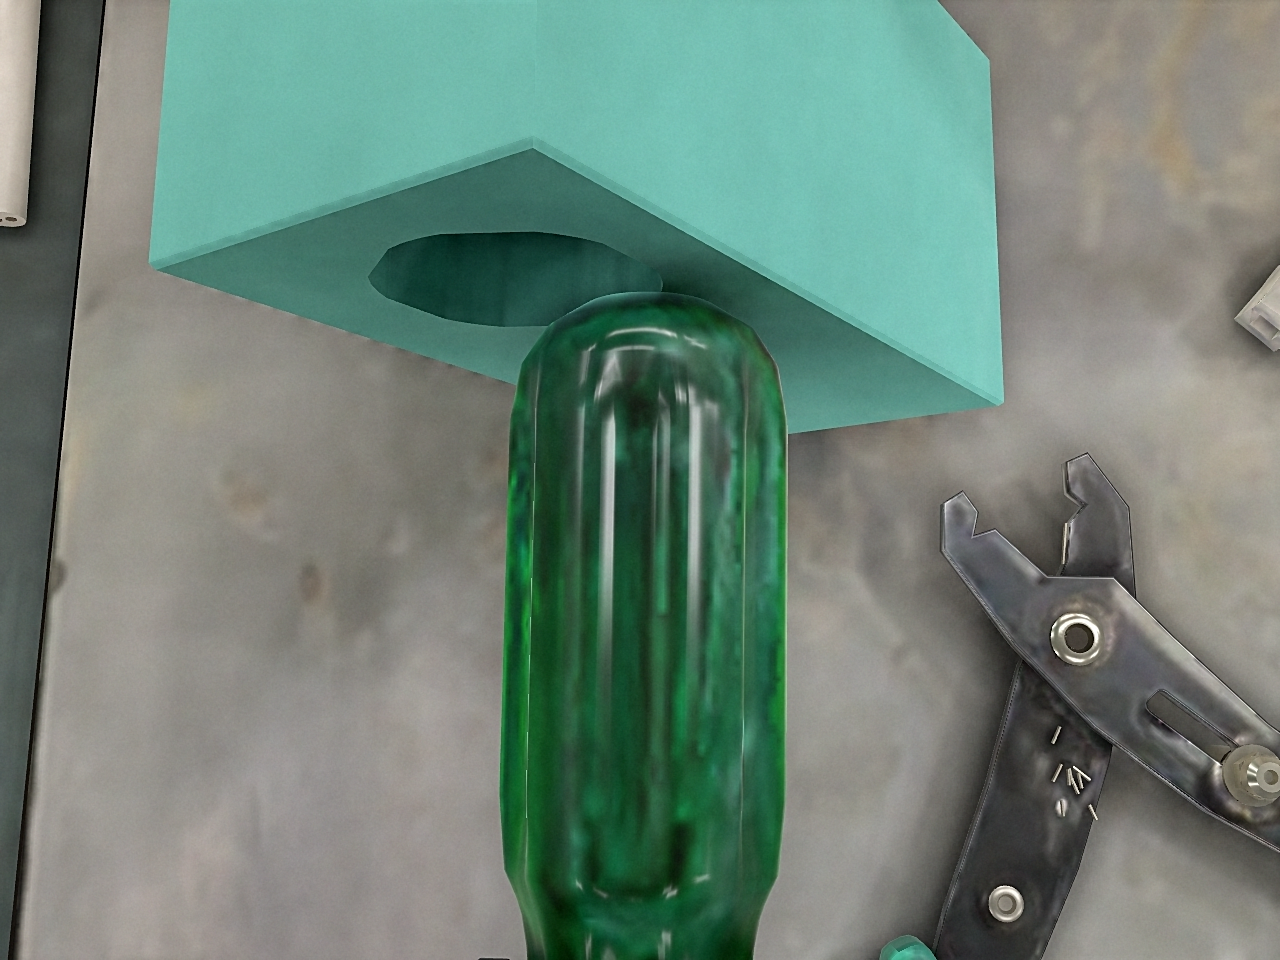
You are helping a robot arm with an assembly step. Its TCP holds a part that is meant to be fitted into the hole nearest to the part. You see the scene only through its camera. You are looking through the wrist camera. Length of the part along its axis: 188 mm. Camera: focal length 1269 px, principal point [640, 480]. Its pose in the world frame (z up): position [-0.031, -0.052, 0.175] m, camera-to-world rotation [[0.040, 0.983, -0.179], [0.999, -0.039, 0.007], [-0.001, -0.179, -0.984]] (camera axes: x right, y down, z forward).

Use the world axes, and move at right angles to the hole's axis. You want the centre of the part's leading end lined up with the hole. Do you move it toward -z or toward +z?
+z

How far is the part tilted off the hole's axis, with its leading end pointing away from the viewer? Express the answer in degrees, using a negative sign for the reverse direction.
-1

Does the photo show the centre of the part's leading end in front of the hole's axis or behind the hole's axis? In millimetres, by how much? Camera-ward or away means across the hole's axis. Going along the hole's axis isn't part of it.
1.2 mm behind

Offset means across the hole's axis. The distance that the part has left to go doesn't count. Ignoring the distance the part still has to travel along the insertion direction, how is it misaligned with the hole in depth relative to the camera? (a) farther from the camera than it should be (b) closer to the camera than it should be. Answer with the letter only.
a

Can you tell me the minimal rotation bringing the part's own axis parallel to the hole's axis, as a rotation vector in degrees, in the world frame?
[0, -1, 0]

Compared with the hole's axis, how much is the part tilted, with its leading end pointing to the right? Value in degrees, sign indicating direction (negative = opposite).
0

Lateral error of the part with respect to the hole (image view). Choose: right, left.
Right

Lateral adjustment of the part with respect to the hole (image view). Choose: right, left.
Left

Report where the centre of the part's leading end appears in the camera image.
[650, 304]

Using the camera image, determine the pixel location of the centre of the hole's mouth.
[516, 284]

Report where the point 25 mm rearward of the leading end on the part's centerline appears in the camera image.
[646, 588]

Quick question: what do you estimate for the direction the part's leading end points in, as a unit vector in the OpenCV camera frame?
[0.01, -0.99, 0.17]

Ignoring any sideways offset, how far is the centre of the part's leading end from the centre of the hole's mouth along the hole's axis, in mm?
1.1 mm

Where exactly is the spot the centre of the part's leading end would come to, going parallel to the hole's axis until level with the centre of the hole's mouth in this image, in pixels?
[650, 292]

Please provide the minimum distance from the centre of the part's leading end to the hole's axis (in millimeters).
11.8
